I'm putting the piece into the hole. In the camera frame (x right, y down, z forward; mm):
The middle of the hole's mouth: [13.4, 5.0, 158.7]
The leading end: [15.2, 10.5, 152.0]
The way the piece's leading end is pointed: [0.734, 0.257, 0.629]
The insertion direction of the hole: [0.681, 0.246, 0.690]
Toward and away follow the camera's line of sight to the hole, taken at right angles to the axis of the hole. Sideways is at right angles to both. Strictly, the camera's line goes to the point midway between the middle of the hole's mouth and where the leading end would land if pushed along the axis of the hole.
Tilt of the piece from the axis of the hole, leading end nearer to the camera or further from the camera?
nearer
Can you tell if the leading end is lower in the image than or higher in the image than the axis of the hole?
lower
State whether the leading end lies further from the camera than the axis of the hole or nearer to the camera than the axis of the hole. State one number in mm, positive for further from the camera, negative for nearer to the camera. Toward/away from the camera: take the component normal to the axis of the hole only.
-7.2
